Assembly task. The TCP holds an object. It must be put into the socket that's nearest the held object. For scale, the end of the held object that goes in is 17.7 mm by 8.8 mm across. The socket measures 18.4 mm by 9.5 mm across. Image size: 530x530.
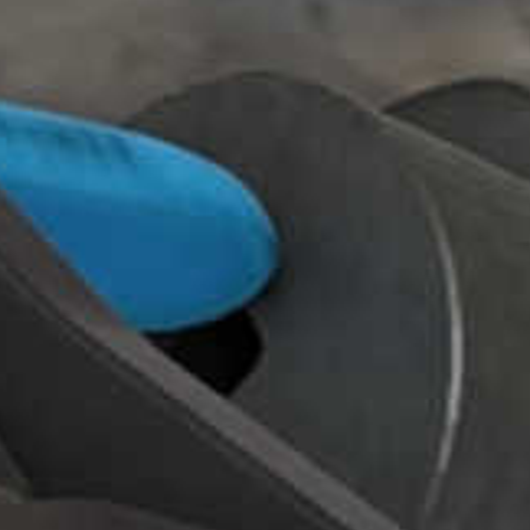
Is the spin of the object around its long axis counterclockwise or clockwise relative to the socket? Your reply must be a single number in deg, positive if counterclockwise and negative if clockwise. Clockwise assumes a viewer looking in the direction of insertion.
-4
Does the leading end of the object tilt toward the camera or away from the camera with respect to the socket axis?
Away
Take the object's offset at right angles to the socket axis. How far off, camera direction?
3 mm too close to the camera.
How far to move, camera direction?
3 mm away from the camera.
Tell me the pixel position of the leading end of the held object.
(243, 261)
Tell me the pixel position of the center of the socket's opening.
(191, 380)
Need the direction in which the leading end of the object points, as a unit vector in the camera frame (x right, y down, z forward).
[0.58, 0.29, 0.76]
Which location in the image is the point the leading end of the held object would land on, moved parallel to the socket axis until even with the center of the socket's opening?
(252, 264)
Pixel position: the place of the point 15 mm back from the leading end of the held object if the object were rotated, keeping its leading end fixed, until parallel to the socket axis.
(139, 224)
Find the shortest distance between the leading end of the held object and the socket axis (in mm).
13
